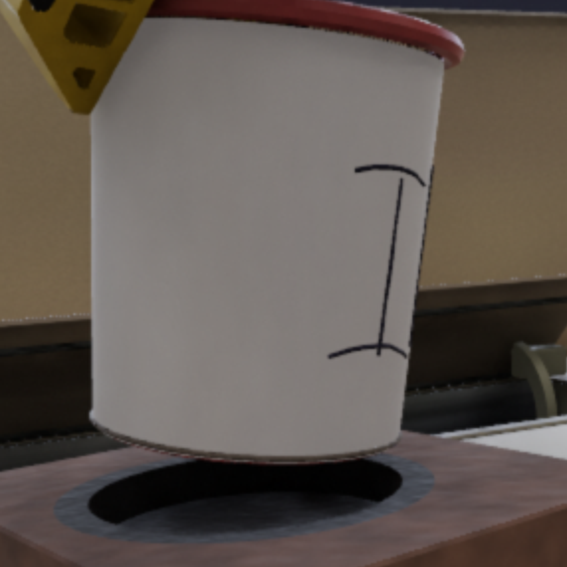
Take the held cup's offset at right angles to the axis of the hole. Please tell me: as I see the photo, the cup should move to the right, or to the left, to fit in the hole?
To the left
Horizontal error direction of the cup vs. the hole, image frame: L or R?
R
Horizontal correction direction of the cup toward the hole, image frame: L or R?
L
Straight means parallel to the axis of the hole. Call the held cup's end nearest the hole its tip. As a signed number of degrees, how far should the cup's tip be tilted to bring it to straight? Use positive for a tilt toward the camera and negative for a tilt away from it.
+2°
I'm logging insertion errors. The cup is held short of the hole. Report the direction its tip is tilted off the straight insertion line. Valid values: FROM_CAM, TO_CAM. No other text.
FROM_CAM
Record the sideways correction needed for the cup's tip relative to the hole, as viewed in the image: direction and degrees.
Right, 8°
